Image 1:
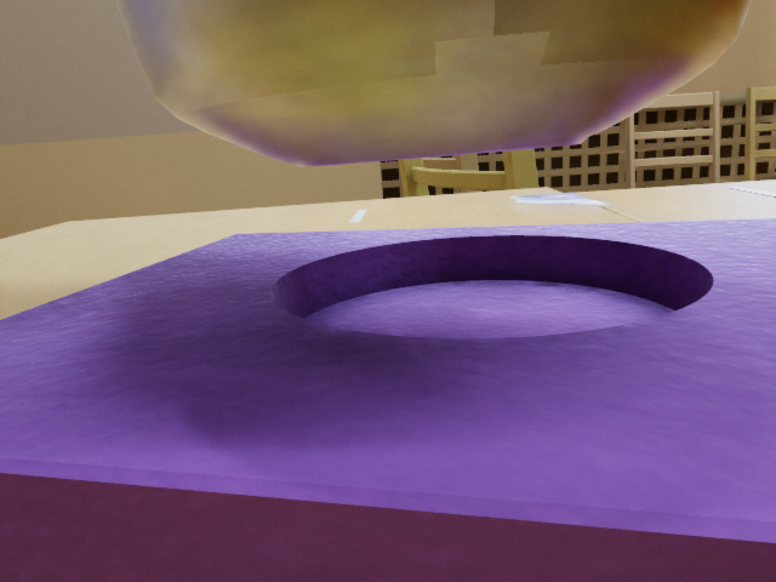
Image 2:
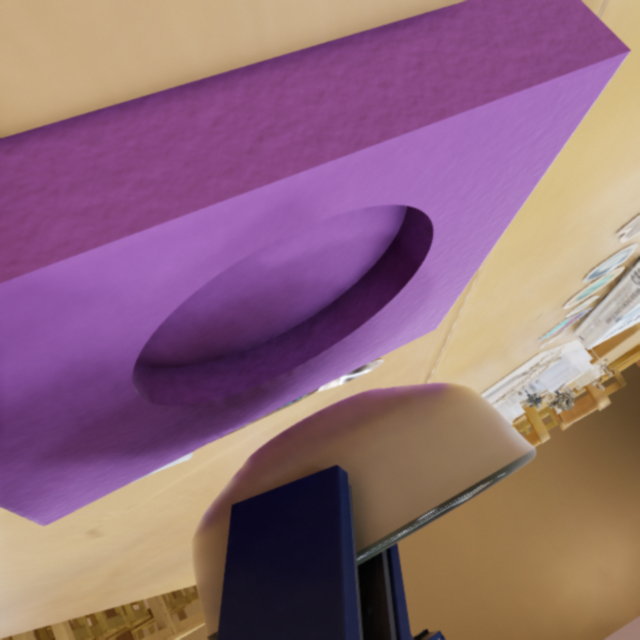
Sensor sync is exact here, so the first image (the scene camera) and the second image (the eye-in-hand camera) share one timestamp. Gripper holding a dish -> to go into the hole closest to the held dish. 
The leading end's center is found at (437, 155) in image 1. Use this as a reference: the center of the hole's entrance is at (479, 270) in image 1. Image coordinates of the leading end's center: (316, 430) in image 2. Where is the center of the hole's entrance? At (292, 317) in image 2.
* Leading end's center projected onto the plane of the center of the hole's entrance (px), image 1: (443, 301)
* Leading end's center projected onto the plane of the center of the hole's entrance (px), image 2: (274, 356)
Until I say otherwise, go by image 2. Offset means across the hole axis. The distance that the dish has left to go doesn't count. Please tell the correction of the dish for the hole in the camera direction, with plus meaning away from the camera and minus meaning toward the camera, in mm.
-20.8 mm
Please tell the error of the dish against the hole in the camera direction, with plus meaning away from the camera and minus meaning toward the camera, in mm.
+20.8 mm
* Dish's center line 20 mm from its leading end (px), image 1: (428, 24)
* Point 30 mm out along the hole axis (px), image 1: (474, 121)
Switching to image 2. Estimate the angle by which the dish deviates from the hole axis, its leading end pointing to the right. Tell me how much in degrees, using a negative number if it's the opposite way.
1
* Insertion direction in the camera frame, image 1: [0.07, 0.97, 0.25]
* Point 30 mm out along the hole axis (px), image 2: (351, 416)
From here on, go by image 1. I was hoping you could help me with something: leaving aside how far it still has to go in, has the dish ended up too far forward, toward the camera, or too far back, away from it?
forward
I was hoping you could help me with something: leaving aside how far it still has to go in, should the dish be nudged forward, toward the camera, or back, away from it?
back
